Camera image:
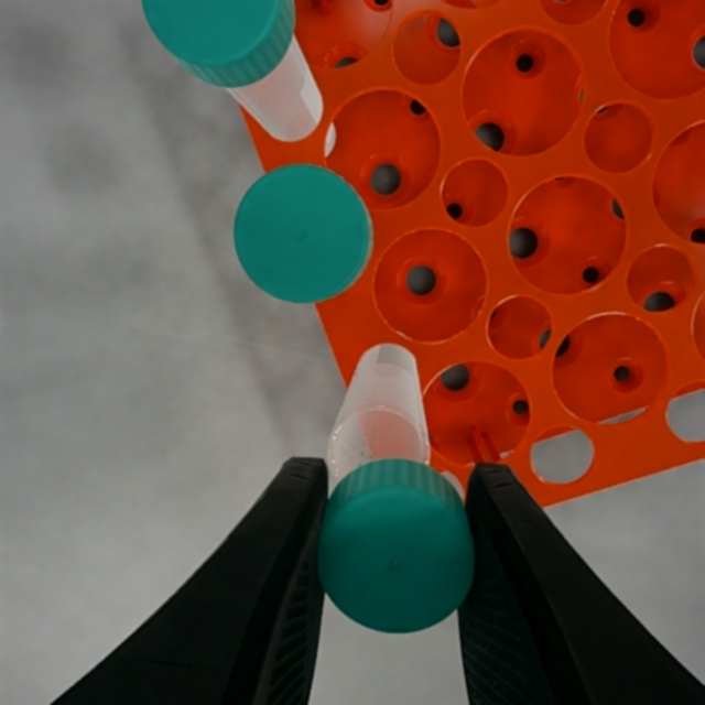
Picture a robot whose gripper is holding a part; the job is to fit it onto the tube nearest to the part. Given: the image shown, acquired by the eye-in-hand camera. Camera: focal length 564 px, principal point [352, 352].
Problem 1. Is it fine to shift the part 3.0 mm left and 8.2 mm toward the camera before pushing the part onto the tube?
Yes. It's already straight, so go ahead.
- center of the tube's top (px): [378, 453]
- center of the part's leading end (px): [395, 526]
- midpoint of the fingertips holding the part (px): [395, 505]
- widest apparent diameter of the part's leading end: 145 px
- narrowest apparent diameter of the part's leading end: 134 px
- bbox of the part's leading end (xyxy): [323, 457, 468, 592]
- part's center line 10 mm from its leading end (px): [394, 561]
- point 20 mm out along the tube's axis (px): [373, 506]
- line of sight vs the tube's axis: 19 degrees
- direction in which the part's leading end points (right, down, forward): [0.08, -0.16, 0.98]
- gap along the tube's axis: 8.4 mm
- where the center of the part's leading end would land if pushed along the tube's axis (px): [395, 502]
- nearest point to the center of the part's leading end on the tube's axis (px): [376, 472]
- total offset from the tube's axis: 8.7 mm
